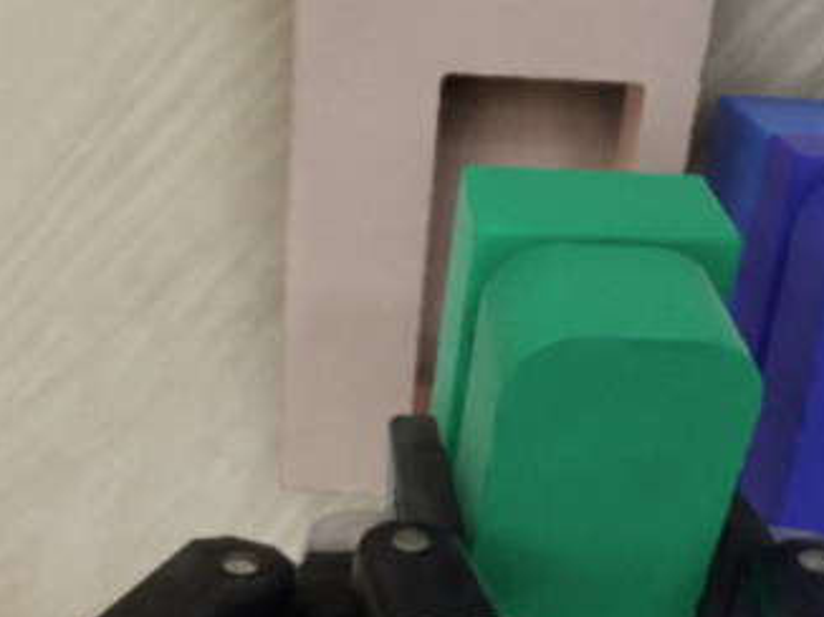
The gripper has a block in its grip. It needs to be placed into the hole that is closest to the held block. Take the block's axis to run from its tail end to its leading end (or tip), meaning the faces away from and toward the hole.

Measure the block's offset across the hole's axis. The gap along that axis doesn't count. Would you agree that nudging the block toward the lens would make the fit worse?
No

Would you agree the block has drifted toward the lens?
No

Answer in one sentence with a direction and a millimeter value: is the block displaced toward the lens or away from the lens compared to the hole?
It is displaced 3 mm away from the lens.

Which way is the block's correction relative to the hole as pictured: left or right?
Left

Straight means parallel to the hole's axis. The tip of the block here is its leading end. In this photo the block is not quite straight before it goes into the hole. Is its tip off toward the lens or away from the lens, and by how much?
Toward the lens, 11°

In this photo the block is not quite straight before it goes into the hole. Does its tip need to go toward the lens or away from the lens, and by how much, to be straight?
Away from the lens, 11°

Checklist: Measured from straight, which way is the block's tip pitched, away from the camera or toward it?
The tip is pitched 11° toward the camera.

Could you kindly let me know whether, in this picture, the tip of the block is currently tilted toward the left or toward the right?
The tip is tilted toward the left.

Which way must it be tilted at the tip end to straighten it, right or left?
right

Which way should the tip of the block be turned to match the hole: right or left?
Right
